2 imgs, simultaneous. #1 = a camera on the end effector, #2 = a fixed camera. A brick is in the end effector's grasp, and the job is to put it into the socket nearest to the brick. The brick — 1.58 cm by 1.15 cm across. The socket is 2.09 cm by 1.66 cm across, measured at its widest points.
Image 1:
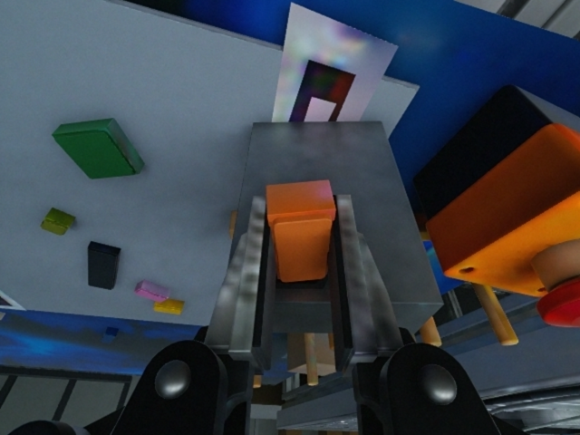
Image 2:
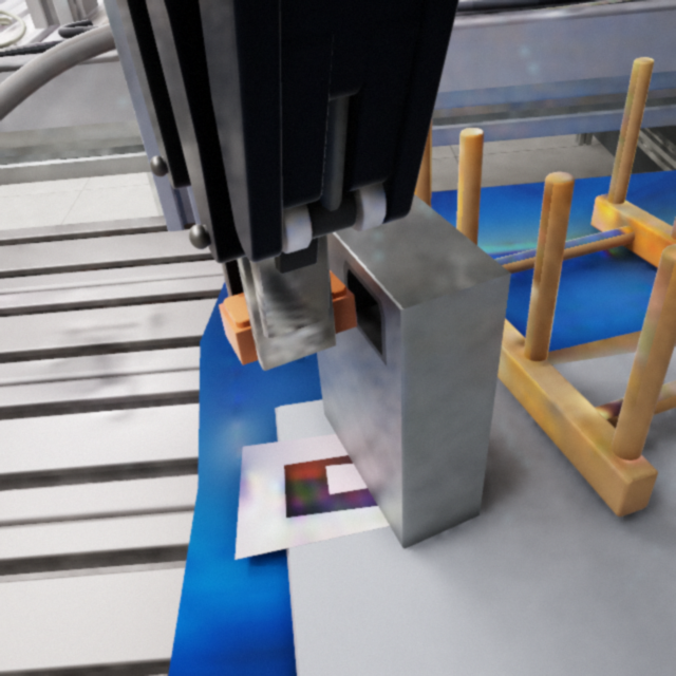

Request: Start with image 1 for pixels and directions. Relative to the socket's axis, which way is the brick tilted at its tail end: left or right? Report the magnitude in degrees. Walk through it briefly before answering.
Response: Leading end at (301, 266)
30 mm back along its center line: (299, 204)
If it were straight, that would be at (302, 203)
The difference has a component of 2.3 px left
At about 4.18 px/mm, that's 2.3 / 4.18 = 0.6 mm
Its tail end leans asin(0.6 / 30) = 1° that way, so its leading end points right
=> left, 1°
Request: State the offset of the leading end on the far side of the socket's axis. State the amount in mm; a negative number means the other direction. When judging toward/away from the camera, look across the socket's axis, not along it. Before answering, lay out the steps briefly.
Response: Image 1: leading end at (301, 266), socket at (289, 261)
Image 2: leading end at (343, 294), socket at (364, 310)
Let g be the gap along the axis, d the offset away from image 1's camera, and s the offset to the right in image 1
s ≈ 3.7 mm
In image 1 it looks -1.7 mm out along the axis: 0.51 g + 0.86 d - 0.03 s = -1.7
In image 2 it looks 3.9 mm out along the axis: 0.95 g + 0.2 d + 0.25 s = 3.9
Solving: g = 4.0 mm, d = -4.2 mm
=> -4.2
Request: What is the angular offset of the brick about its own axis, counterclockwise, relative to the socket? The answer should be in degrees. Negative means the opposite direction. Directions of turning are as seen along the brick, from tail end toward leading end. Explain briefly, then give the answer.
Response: Across its leading end, its midline runs from (276, 268) to (325, 263)
Matched to the socket, that would run from (276, 266) to (325, 266)
So it's rolled about 6° counterclockwise
=> 6
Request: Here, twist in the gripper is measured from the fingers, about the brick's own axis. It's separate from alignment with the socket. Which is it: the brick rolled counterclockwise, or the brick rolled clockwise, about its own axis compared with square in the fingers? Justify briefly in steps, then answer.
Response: Across its leading end, its midline runs from (276, 268) to (325, 263)
Square in the fingers, that would run from (276, 266) to (325, 266)
So it's rolled about 6° counterclockwise
=> counterclockwise
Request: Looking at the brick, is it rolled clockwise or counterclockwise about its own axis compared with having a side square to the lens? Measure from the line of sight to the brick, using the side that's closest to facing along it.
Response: counterclockwise
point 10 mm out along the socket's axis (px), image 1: (289, 244)
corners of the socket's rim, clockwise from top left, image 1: (261, 241), (319, 241), (321, 283), (257, 283)
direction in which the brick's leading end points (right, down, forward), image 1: [0.04, 0.63, 0.78]
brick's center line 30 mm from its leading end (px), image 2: (236, 329)
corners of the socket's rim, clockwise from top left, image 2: (346, 265), (380, 306), (382, 356), (349, 313)
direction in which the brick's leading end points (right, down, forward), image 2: [0.91, -0.31, 0.29]
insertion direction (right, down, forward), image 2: [0.91, -0.31, 0.27]
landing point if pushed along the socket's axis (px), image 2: (357, 290)
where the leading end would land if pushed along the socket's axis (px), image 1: (301, 272)
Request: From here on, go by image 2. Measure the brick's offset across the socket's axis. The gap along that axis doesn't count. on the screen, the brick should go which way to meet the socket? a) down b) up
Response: a
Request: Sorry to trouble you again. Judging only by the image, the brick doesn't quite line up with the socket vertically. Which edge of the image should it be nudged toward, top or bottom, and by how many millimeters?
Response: Bottom, 5.7 mm
